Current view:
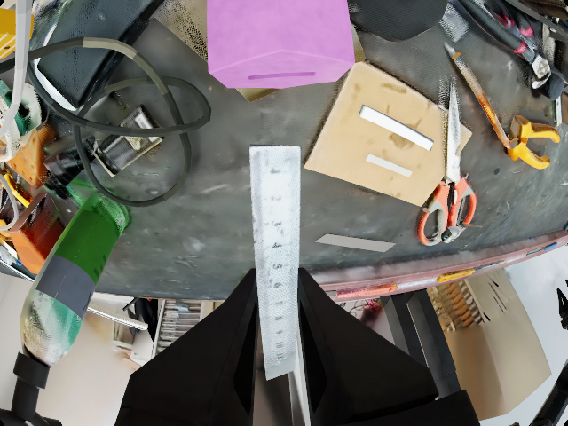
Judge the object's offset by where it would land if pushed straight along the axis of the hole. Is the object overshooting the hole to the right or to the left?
left

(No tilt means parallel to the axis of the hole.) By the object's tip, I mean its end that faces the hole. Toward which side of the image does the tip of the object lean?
Right
